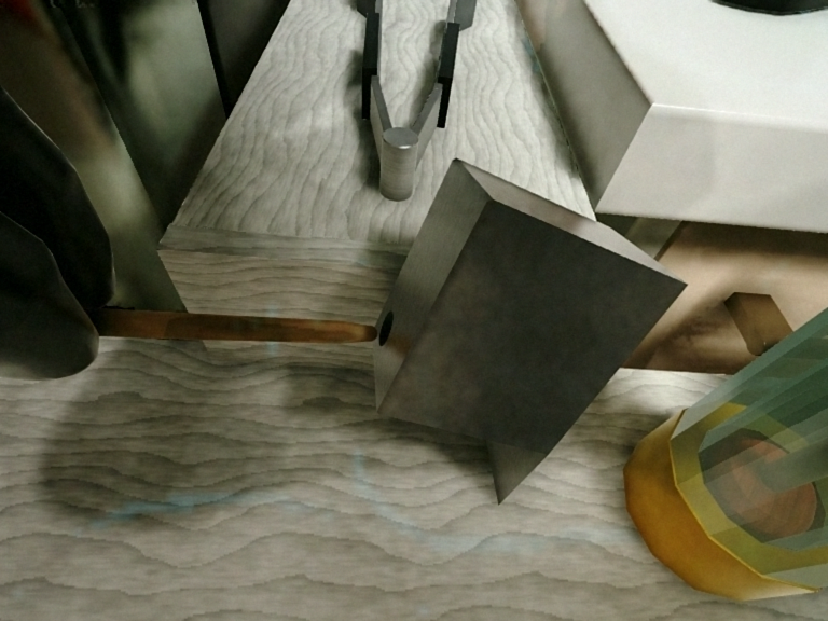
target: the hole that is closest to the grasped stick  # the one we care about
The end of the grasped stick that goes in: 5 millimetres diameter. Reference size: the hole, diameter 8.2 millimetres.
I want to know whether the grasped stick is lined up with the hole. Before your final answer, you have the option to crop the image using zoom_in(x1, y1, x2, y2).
zoom_in(220, 200, 410, 390)
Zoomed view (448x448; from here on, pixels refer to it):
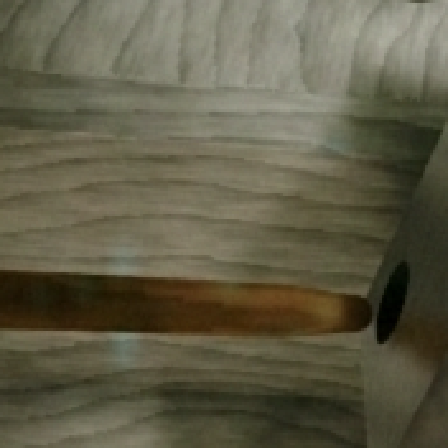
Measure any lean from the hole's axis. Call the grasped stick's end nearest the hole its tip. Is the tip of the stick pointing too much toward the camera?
No
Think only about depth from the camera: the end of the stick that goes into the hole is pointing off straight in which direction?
Away from the camera
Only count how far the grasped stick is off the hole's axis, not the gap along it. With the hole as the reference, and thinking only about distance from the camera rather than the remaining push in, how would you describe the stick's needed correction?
Closer to the camera
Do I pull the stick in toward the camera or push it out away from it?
Pull it in toward the camera, 2.8 mm.
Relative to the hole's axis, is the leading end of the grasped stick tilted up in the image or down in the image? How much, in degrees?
up, 13.5°
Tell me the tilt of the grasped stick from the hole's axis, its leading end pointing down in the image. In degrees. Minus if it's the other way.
-13.5
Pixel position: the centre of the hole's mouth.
(392, 301)
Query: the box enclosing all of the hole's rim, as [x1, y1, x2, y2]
[375, 260, 409, 344]
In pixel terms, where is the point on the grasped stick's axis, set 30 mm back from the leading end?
(30, 300)
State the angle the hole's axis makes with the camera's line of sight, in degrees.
75.2°
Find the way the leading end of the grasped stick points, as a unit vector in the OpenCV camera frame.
[0.92, 0.06, 0.39]
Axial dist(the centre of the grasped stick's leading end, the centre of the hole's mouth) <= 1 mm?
yes
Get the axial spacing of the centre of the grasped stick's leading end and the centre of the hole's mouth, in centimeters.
0.08 cm
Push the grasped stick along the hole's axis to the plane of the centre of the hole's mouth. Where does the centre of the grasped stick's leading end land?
(379, 316)
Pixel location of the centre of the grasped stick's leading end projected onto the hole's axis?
(384, 299)
